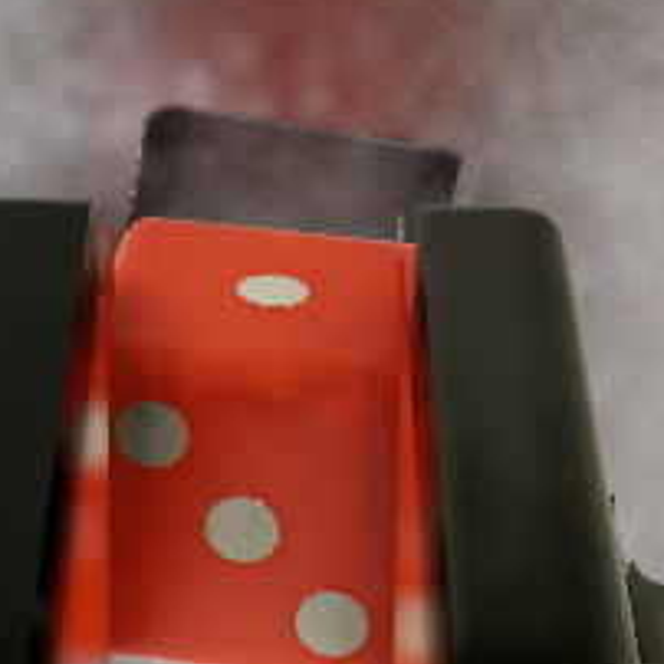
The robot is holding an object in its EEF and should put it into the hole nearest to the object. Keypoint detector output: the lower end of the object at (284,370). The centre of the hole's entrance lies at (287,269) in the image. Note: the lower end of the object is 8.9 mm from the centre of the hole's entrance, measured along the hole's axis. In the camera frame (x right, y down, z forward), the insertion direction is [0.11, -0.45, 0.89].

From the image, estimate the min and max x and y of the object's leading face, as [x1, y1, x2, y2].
[118, 205, 458, 532]

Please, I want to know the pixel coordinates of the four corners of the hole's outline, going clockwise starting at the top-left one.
(146,99), (482,154), (422,432), (101,378)

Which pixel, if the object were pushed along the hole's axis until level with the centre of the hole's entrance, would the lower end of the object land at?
(292,272)

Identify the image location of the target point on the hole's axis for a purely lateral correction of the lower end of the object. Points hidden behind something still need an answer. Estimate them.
(278,367)

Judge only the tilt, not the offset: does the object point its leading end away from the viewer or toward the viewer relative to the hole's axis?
away

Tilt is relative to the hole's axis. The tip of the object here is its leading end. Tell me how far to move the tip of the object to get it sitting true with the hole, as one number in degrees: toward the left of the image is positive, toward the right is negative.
4.4°

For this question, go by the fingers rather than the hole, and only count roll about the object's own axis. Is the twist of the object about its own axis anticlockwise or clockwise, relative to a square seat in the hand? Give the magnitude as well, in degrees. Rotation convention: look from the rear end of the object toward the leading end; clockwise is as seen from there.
clockwise, 2.3°

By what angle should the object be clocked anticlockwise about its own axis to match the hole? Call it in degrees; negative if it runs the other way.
-6.6
